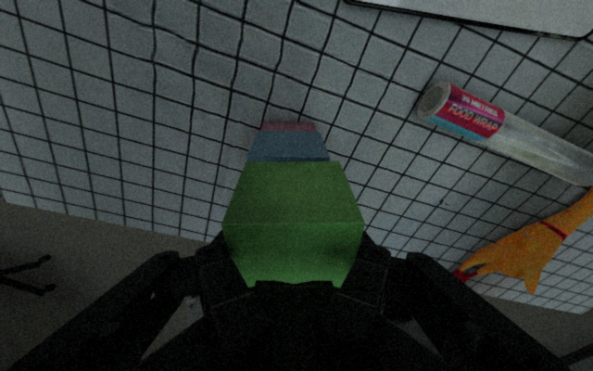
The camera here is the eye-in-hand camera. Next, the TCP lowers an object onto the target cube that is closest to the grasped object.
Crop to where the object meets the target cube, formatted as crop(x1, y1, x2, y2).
crop(180, 70, 390, 280)
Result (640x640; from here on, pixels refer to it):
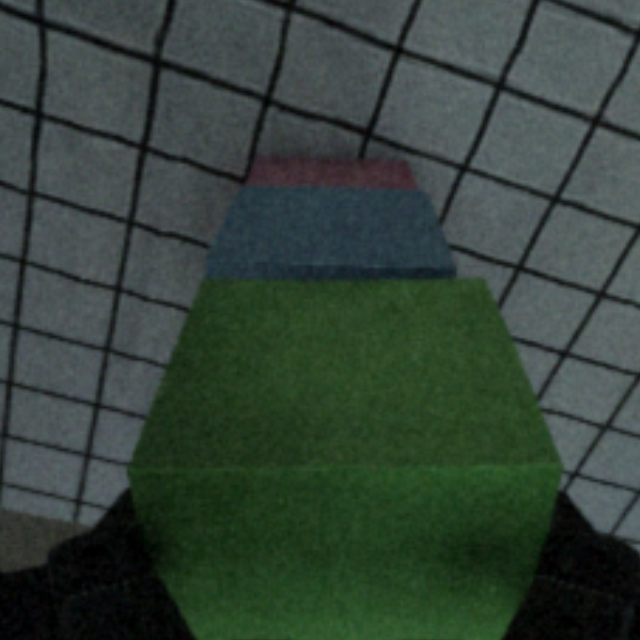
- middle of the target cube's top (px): (327, 374)
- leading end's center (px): (344, 388)
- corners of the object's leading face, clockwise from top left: (201, 276), (485, 275), (460, 477), (228, 480)
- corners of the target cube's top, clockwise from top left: (199, 260), (459, 268), (432, 467), (217, 462)
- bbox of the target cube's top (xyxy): [199, 260, 459, 467]
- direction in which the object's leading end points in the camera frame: [-0.02, -0.54, 0.84]
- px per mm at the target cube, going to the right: 3.3
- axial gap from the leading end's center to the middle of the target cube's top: 12.3 mm
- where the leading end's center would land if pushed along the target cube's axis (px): (344, 364)

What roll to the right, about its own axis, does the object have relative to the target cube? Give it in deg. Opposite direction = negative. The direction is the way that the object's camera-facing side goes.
-2

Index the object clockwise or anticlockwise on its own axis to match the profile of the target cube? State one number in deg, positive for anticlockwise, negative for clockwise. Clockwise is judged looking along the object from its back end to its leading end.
-2

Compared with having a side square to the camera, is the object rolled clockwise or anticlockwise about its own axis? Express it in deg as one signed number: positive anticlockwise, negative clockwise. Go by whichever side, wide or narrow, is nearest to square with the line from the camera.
-1

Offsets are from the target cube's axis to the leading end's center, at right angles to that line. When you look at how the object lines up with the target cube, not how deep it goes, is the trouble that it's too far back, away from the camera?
No

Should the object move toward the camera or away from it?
away

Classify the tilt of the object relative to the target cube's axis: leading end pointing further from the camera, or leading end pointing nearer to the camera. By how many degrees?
nearer, 1°

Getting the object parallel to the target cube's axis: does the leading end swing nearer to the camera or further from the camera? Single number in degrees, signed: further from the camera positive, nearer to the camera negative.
1
